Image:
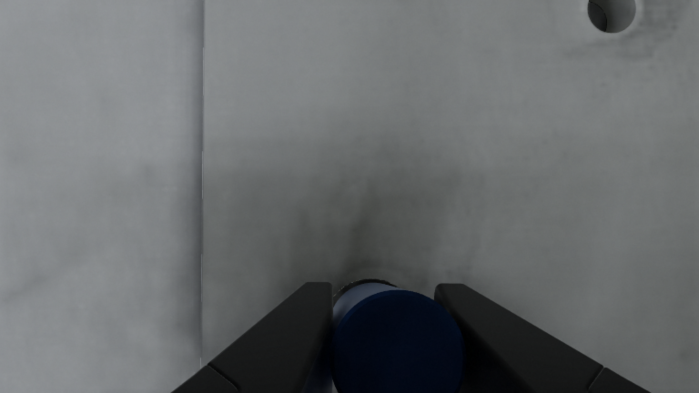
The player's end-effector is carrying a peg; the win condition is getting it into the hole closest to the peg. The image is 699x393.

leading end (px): (372, 326)
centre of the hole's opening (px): (370, 325)
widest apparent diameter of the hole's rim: 94 px
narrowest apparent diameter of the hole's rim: 92 px
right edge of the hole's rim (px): (417, 325)
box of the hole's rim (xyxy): [323, 279, 417, 372]
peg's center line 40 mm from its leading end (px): (391, 350)

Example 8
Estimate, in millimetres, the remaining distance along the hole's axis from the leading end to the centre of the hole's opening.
Unclear when looking along the axis: roughly 0 to 7 mm. A side view would help.
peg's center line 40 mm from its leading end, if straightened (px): (397, 390)
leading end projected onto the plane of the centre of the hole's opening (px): (372, 324)

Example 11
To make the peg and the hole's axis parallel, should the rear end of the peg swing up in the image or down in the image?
down

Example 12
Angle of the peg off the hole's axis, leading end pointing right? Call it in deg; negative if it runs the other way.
0.9
